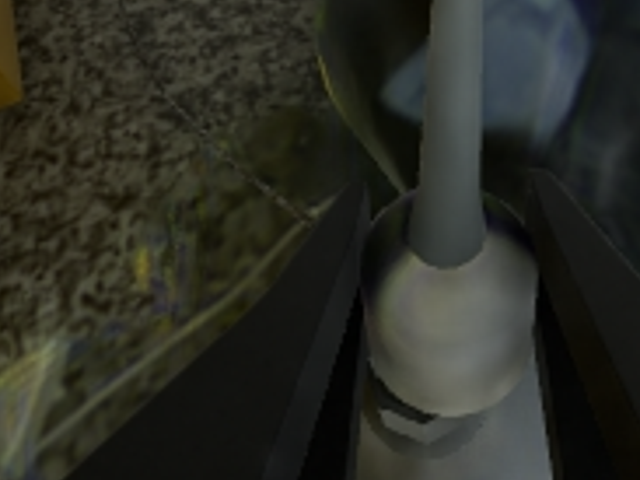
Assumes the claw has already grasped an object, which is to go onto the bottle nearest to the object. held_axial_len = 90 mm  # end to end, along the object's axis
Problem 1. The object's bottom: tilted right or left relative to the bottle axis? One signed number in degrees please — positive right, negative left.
-2
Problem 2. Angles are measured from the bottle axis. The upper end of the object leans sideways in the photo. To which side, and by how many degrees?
Right, 2°
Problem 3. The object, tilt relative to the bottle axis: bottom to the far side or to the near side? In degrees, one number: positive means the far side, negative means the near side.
-13
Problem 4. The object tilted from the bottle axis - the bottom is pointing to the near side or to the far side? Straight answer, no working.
near side
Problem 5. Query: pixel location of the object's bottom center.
(450,329)
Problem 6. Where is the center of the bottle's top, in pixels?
(420,354)
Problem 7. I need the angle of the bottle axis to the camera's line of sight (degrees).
16 deg
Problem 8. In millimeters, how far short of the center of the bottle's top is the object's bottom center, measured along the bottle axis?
11 mm
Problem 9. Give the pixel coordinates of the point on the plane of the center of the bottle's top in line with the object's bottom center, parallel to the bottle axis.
(451,352)
